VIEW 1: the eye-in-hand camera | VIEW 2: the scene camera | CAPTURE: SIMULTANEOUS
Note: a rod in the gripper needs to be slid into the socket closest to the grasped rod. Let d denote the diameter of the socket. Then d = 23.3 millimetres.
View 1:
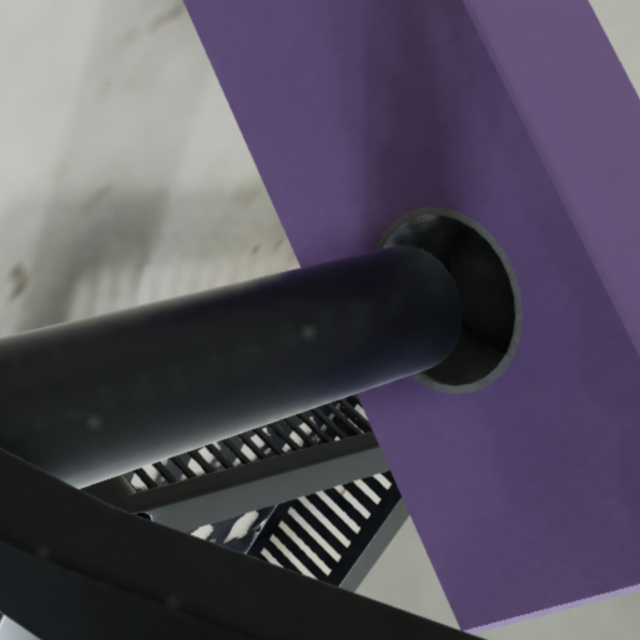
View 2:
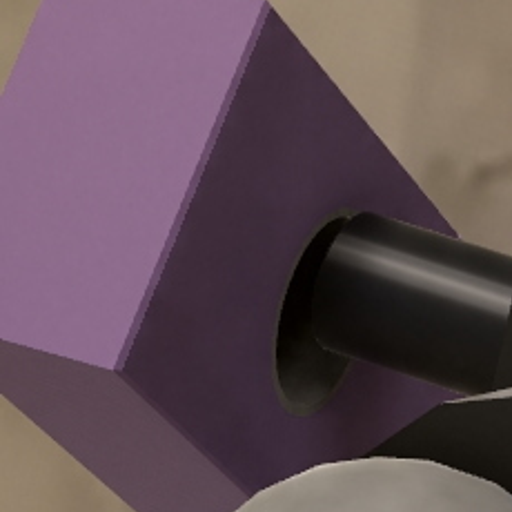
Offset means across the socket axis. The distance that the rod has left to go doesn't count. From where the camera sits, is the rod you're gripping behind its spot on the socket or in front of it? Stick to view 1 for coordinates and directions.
Behind
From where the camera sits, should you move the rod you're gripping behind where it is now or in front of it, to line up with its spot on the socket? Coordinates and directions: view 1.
In front
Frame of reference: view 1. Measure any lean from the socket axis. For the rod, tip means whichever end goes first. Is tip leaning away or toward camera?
away
